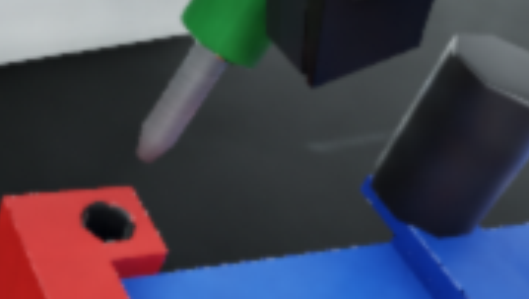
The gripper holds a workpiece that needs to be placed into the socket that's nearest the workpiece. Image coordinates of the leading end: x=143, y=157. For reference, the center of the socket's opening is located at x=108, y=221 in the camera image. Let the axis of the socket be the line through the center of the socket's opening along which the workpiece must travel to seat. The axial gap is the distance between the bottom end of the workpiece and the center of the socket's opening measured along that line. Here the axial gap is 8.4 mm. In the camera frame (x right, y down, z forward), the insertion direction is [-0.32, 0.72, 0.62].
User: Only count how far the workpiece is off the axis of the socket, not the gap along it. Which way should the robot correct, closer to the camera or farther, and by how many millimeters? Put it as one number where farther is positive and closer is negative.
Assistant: -9 mm
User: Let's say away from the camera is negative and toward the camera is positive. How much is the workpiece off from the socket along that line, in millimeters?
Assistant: -9 mm
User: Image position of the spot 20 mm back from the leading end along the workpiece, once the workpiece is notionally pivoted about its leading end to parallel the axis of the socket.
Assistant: x=181, y=61
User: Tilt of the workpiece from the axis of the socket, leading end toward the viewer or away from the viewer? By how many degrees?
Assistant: 10 degrees toward
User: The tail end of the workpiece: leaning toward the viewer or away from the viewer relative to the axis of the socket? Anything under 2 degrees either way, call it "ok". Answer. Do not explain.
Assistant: Away
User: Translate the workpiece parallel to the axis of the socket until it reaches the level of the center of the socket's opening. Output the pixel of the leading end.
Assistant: x=129, y=193
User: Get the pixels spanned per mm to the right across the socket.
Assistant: 6.0
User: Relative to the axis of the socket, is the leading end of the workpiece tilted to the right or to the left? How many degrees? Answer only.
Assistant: 11 degrees left
